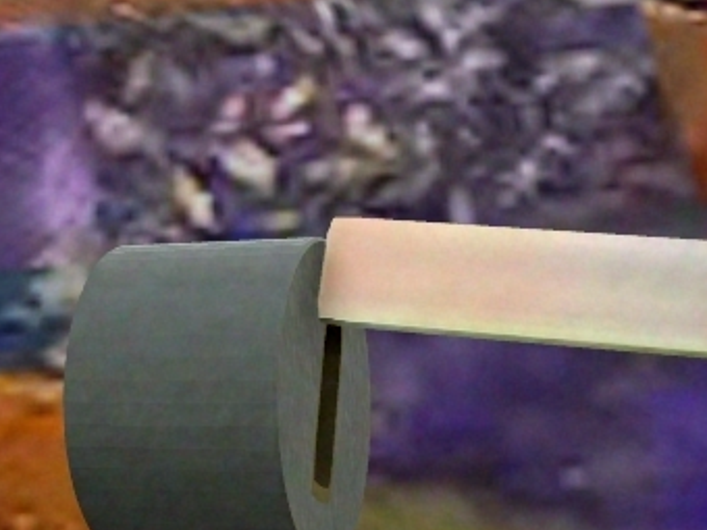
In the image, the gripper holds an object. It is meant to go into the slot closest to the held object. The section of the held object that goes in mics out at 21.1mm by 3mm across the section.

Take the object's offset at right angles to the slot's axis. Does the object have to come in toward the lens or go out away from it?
out
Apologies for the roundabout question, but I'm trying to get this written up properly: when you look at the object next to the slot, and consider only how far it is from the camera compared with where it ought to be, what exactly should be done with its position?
Move it farther from the camera
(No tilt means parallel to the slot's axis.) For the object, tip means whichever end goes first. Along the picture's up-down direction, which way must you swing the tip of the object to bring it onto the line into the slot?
Downward
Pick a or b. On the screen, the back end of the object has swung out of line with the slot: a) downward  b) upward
a
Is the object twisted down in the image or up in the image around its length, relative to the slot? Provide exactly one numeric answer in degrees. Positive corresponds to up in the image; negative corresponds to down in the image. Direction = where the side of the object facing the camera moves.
20
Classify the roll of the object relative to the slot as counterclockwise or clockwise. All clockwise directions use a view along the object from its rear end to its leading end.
Clockwise
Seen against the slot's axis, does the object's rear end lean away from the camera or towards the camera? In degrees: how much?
Away, 9°
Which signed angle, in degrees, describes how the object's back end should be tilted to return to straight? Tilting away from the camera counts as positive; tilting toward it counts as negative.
-9°
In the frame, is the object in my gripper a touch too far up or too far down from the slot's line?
up
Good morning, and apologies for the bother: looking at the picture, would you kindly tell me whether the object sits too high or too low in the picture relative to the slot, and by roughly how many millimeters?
Too high, by 20.2 mm
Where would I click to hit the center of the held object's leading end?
(320, 268)
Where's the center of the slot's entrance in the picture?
(328, 401)
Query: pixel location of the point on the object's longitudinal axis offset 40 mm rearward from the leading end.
(602, 289)
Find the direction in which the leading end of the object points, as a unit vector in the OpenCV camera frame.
[-0.95, -0.07, 0.30]
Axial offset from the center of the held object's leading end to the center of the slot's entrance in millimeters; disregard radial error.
1.0 mm
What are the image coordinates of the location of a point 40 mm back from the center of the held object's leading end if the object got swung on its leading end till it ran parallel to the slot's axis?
(601, 258)
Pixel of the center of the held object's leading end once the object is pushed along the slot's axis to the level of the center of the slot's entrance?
(314, 268)
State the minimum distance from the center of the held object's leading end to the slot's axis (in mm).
21.0 mm
